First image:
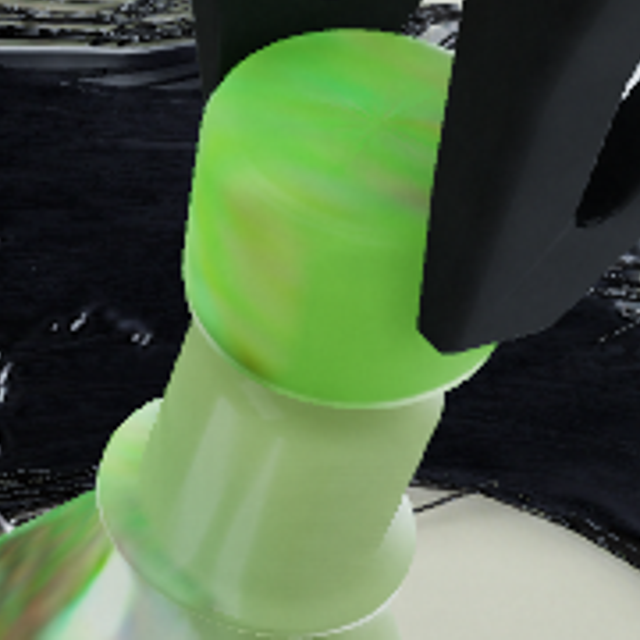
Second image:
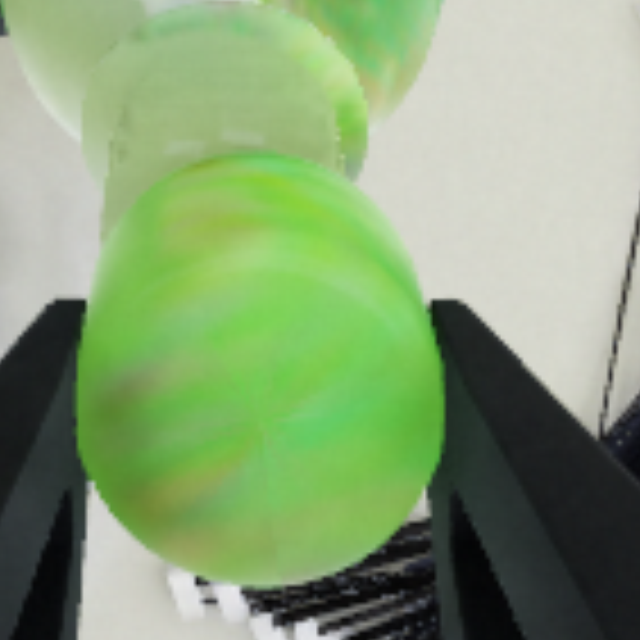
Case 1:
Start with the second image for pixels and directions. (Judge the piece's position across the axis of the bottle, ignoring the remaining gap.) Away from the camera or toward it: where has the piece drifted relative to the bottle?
Away from it
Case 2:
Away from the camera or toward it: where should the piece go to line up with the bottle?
Toward it
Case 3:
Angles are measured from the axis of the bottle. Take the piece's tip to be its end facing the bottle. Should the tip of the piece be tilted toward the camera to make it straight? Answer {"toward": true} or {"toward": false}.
{"toward": true}
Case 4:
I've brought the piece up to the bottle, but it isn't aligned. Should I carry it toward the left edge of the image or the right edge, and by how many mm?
The left edge, 2 mm
